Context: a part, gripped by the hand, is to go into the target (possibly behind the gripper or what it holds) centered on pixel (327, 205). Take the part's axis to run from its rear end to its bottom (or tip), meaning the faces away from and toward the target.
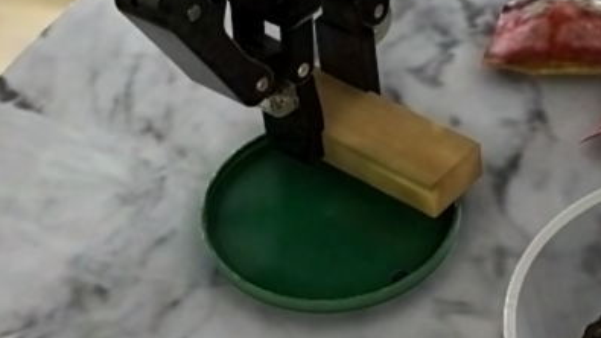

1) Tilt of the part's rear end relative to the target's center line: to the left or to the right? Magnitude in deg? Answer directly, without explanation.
left, 2.1 degrees
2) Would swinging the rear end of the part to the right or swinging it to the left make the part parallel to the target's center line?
right
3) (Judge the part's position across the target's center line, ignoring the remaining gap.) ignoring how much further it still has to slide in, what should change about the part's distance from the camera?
make it closer
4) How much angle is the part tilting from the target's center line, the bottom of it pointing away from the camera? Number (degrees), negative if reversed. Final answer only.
-1.5
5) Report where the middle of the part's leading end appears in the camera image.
[371, 152]
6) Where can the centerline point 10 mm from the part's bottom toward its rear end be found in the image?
[368, 131]
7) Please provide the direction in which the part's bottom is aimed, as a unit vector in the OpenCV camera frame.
[0.22, 0.70, 0.68]
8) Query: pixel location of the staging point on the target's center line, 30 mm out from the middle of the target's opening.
[320, 141]
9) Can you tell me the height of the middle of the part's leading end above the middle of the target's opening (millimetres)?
2.8 mm
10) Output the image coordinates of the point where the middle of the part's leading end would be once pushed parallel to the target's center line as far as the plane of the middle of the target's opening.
[372, 158]
